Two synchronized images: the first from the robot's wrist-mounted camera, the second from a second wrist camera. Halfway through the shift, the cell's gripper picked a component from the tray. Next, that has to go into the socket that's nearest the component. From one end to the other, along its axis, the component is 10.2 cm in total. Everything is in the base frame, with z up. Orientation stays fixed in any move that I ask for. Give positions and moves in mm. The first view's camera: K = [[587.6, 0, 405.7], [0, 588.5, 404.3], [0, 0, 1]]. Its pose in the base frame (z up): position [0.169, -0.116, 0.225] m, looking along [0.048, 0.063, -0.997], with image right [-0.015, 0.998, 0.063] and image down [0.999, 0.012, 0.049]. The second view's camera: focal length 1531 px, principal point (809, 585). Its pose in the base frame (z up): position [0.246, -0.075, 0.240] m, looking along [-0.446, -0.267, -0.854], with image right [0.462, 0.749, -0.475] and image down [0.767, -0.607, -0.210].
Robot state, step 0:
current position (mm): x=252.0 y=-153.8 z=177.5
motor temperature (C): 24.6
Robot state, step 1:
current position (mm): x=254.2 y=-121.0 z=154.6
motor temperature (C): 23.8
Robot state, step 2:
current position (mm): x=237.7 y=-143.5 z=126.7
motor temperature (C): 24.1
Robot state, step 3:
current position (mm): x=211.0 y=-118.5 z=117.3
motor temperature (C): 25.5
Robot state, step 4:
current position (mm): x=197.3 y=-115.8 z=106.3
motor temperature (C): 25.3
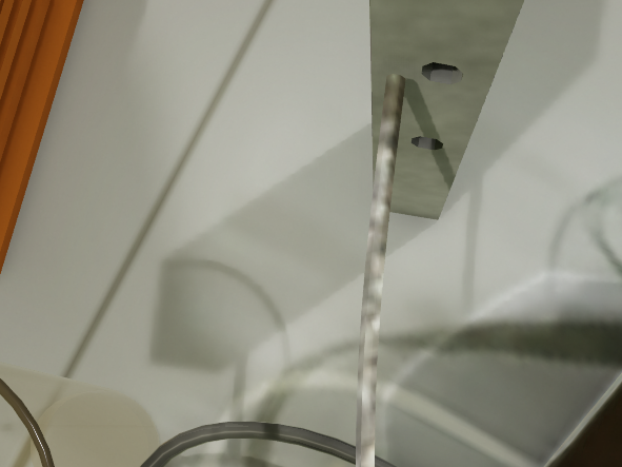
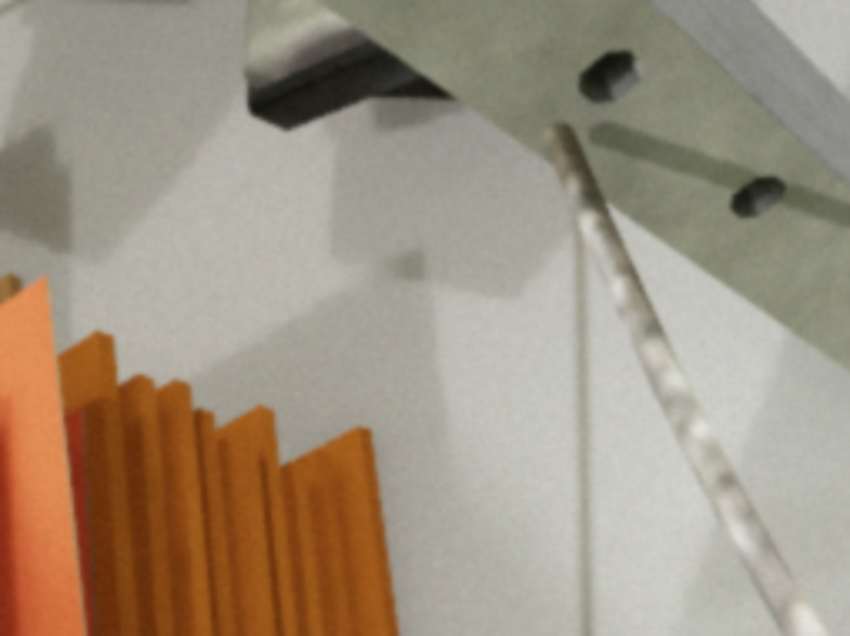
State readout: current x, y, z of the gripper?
x=197.3 y=-115.8 z=106.3
